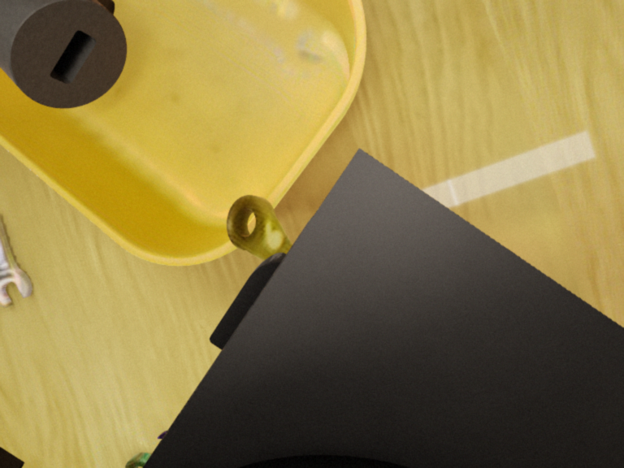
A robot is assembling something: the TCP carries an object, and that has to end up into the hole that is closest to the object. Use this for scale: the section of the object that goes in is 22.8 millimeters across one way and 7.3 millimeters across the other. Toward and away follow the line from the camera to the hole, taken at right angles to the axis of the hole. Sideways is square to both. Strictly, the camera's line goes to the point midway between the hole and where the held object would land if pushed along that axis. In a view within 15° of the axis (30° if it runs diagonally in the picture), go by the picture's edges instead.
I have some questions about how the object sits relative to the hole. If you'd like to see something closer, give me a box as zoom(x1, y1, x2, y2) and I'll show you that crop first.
zoom(10, 0, 380, 370)
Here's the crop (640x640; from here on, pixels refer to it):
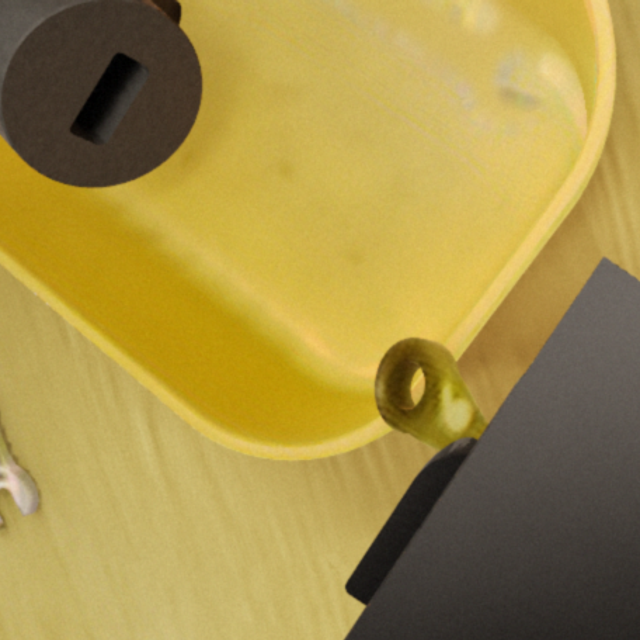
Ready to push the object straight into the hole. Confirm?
Not yet. Swing the object's back end 14° farther from the camera, pivoting on its leading end. Roll it 9° clockwise, as seen from its back end. Move the object 3 mm down in the image. Then guide it straight in.
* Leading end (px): (390, 360)
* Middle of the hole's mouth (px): (110, 100)
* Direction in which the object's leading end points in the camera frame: [-0.64, -0.57, 0.52]
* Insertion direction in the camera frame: [-0.70, -0.65, 0.30]
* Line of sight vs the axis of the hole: 39°
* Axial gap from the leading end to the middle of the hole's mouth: 123 mm
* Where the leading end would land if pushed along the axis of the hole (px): (120, 93)
